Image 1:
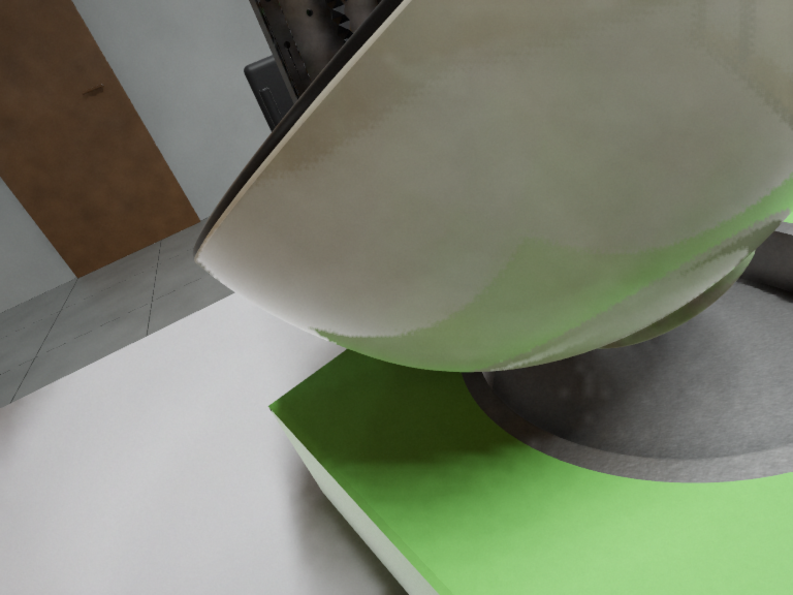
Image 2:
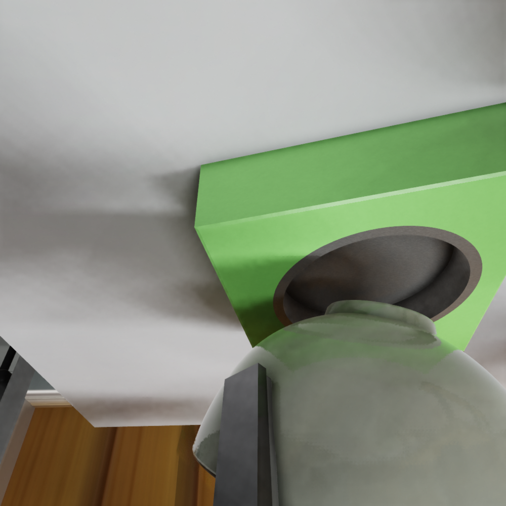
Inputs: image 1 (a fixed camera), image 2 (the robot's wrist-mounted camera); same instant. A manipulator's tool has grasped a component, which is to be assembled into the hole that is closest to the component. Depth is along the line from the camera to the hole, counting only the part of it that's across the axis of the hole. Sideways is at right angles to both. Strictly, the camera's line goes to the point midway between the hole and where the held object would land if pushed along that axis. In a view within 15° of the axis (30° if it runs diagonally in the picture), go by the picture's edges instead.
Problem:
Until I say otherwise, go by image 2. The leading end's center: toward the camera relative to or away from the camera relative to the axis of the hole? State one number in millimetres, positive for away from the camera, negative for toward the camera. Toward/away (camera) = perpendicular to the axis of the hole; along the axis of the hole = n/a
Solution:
0
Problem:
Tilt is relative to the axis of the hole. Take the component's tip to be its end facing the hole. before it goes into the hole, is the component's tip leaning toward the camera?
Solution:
yes
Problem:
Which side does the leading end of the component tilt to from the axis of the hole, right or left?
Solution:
Right
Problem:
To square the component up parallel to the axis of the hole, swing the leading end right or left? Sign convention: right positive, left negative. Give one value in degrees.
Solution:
-23
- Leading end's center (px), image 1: (648, 273)
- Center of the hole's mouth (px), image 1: (652, 312)
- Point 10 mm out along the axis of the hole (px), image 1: (648, 272)
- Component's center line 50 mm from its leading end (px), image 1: (487, 74)
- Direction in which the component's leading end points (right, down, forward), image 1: [0.69, 0.68, 0.25]
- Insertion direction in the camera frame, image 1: [0.33, 0.81, 0.48]
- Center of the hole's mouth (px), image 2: (372, 297)
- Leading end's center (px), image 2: (378, 317)
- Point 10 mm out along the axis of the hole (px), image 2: (379, 318)
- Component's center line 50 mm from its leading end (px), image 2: (360, 455)
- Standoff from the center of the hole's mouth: 10 mm
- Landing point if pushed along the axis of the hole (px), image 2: (372, 296)
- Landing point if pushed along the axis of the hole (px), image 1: (653, 312)
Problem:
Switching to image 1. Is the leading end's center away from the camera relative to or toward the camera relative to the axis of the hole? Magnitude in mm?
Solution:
0 mm
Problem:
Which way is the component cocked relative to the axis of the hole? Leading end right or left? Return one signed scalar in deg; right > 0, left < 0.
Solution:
26
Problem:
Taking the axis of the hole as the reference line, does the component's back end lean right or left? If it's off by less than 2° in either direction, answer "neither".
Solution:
Left
